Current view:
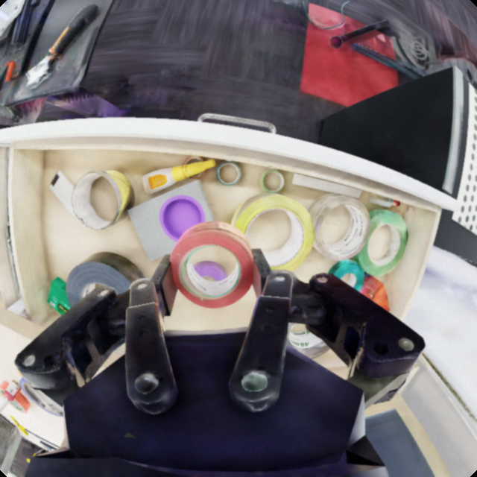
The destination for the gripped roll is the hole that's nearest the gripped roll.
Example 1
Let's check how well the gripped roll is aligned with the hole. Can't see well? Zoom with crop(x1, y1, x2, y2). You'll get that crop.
crop(130, 140, 300, 310)
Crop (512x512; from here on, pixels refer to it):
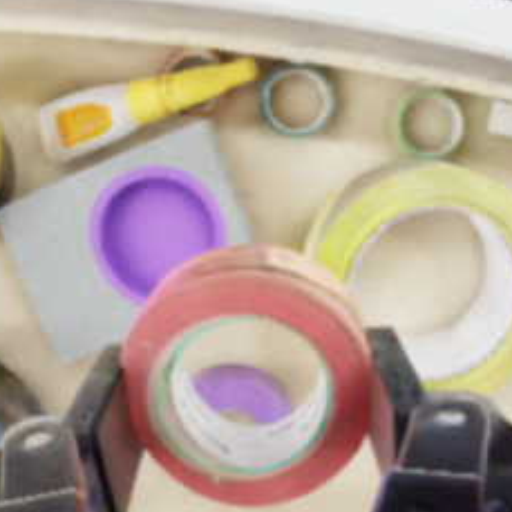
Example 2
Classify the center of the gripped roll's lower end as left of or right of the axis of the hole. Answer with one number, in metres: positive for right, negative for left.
0.0513
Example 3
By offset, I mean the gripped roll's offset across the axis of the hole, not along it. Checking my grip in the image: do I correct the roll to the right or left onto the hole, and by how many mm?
Left, 51.3 mm
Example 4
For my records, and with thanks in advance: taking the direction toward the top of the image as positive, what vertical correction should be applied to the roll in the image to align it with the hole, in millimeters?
-5.7 mm
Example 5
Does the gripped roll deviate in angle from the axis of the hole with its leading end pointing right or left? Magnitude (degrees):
left, 1 deg
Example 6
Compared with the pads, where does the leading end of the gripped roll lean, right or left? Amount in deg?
0 deg
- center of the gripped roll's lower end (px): (252, 361)
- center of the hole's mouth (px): (156, 239)
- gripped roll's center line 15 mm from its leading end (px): (250, 394)
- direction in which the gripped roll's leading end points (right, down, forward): [-0.08, -0.34, 0.94]
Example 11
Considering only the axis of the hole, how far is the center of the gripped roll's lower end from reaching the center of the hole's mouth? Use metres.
Unclear from this far: about 0.1440 to 0.1770 m. A closer look would settle it.
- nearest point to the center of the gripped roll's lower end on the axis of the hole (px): (30, 385)
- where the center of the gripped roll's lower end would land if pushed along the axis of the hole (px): (268, 224)
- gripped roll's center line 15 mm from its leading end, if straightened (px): (249, 389)
